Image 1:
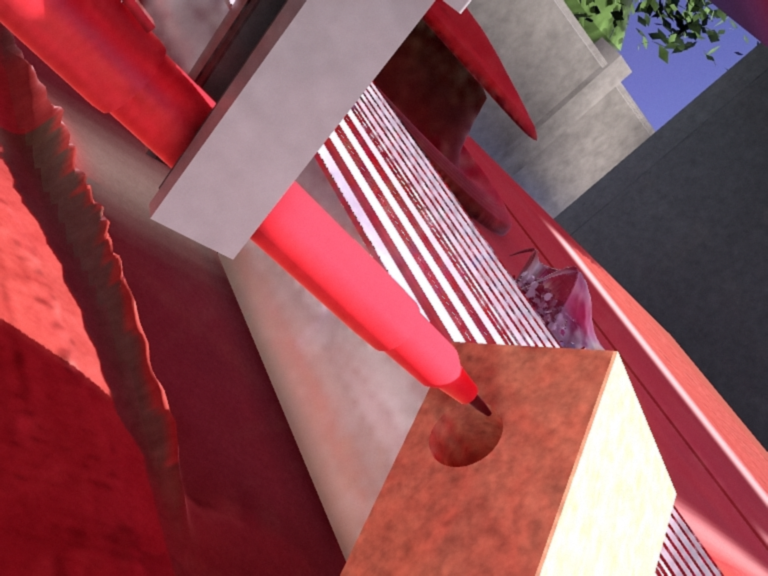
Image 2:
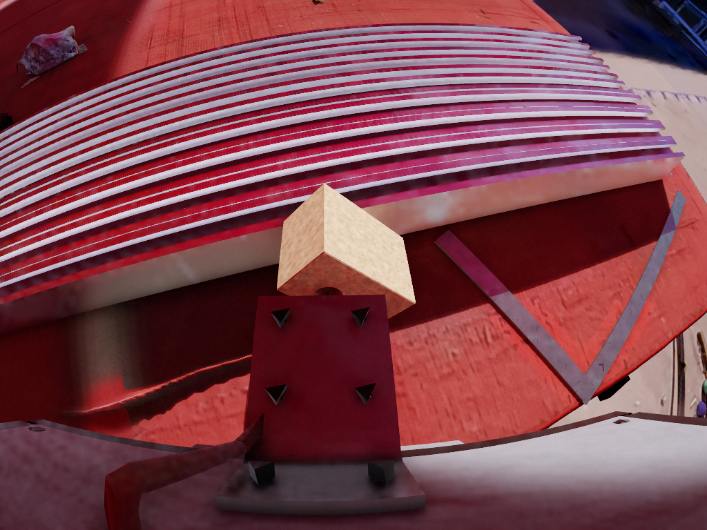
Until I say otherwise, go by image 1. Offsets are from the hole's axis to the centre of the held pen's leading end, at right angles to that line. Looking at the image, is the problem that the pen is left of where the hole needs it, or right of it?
It's right of it.
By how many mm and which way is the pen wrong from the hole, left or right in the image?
6 mm right
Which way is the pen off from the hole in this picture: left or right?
right
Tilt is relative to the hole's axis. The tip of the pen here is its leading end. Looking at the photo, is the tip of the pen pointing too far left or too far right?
It's pointing too far right.
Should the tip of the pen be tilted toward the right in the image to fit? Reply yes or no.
no
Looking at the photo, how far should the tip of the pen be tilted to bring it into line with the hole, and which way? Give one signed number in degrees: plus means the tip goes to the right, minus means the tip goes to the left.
-12°
